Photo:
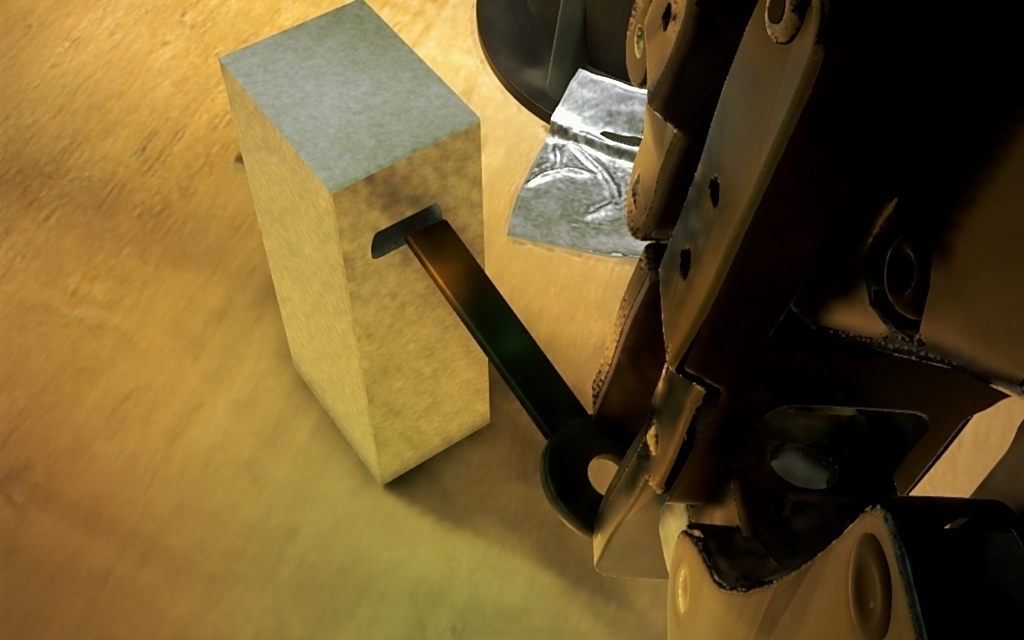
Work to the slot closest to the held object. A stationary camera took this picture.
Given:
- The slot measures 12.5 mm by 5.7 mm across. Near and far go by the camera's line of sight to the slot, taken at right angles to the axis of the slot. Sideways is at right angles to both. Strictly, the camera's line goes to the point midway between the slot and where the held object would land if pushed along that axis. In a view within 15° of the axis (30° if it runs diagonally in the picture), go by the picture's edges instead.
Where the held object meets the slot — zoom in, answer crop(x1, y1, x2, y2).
crop(290, 140, 550, 400)
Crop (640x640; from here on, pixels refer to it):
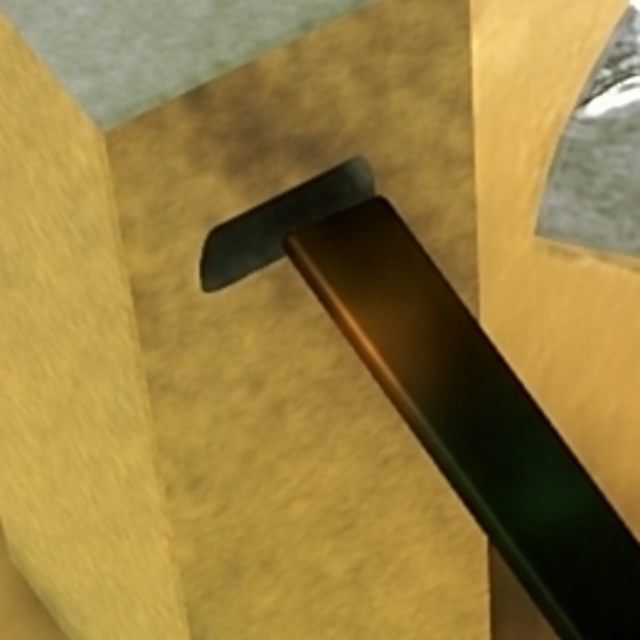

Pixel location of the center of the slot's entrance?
(287, 223)

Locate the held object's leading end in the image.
(329, 213)

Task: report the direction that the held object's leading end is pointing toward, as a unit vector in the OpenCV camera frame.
[-0.58, -0.78, 0.22]

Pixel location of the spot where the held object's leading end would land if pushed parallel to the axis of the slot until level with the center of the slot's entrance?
(311, 192)

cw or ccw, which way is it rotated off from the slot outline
cw

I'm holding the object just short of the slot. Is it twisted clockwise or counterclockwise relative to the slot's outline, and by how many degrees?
Clockwise, 13 degrees.

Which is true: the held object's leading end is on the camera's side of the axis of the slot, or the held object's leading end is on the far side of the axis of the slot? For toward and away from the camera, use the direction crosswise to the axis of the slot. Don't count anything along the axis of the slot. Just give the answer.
Camera's side

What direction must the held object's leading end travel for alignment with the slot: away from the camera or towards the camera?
Away

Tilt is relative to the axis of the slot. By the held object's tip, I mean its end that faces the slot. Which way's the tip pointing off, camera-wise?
Toward the camera.

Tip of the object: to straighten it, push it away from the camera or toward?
Away
